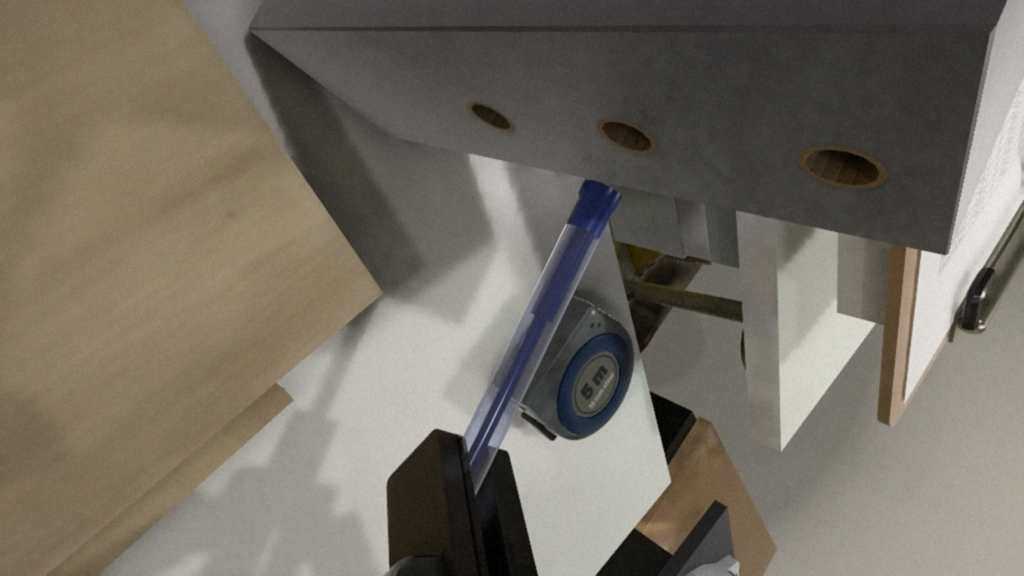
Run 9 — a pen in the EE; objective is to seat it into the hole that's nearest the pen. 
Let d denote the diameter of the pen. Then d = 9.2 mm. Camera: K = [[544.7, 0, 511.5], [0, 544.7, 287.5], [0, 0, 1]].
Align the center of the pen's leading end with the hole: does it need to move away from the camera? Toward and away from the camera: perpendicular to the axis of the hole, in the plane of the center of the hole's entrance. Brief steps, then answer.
Leading end at (603, 189), hole at (626, 136)
Gap along the axis ≈ 10.4 mm
Pushed straight in, it lands at (623, 145)
Its miss has a component of 9.2 px away from the camera
Scale that way ≈ 1.94 px/mm
Offset = 9.2 / 1.94 = 4.7 mm
=> No
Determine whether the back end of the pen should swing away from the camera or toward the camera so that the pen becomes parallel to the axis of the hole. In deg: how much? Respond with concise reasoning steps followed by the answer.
If it were straight, the pen would be seen about 73° from end-on
It's seen about 77° from end-on
Its back end leans 77 - 73 = 4° away from the camera, so its leading end points toward the camera
=> Toward, 4°
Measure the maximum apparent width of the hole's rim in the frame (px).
52 px
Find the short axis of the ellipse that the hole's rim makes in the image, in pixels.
21 px
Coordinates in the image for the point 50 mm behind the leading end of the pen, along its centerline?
(500, 403)
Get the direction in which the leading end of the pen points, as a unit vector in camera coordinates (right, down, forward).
[0.43, -0.90, -0.01]
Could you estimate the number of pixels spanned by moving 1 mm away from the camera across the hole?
2.0
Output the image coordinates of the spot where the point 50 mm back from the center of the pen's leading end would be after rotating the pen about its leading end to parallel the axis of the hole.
(499, 406)
